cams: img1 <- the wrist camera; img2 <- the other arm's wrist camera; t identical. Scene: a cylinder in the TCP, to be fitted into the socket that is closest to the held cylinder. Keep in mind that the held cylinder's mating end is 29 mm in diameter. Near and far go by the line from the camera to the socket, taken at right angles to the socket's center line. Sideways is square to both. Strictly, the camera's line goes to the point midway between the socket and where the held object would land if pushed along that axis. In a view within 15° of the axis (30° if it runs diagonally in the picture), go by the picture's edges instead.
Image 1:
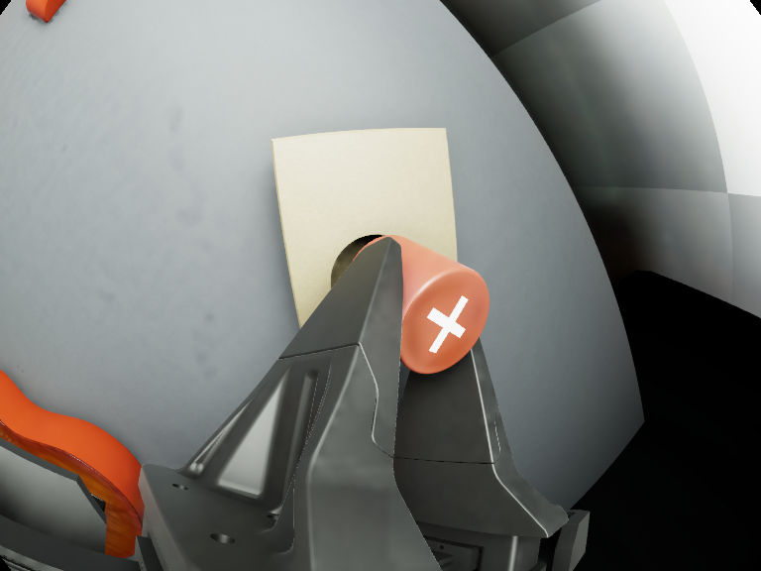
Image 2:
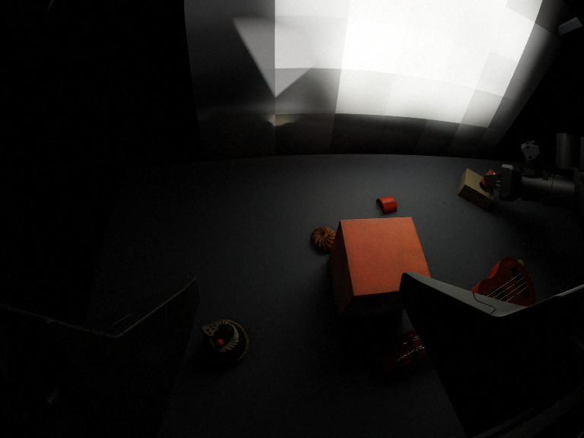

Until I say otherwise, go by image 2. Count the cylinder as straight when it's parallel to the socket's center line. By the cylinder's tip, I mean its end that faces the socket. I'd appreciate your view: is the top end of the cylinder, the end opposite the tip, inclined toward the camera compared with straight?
No
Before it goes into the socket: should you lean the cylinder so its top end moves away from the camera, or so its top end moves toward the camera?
toward
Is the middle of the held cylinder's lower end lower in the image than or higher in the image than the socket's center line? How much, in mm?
Higher, 2 mm
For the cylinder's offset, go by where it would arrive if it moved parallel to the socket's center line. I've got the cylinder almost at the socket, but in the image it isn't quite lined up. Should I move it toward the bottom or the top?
bottom
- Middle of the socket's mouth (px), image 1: [376, 281]
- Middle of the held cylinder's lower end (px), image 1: [386, 278]
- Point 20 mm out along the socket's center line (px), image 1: [396, 296]
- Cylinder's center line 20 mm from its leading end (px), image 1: [422, 304]
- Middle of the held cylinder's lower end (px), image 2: [485, 184]
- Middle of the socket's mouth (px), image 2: [485, 186]
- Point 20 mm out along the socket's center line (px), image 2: [489, 180]
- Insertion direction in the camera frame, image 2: [-0.03, 0.57, 0.82]
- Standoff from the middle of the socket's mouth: 5 mm
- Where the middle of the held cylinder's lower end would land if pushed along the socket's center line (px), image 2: [484, 186]
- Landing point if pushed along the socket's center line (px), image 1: [381, 275]
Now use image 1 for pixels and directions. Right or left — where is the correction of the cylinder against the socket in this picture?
Left
